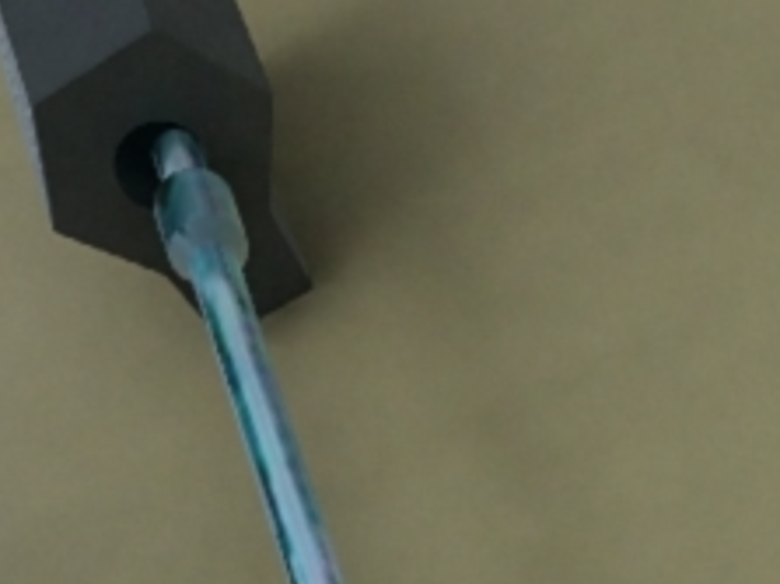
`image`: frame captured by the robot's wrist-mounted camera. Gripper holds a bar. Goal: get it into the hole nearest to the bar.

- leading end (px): (175, 147)
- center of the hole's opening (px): (162, 167)
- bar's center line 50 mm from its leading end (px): (274, 453)
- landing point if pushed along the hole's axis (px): (172, 141)
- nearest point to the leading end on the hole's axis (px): (164, 174)
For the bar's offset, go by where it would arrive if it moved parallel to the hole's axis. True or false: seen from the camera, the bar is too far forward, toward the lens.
True
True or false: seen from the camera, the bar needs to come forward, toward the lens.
False
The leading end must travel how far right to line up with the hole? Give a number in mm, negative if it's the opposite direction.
-2.6
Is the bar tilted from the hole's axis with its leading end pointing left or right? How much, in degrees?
right, 2°
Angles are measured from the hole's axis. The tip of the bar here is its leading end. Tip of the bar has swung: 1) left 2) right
2
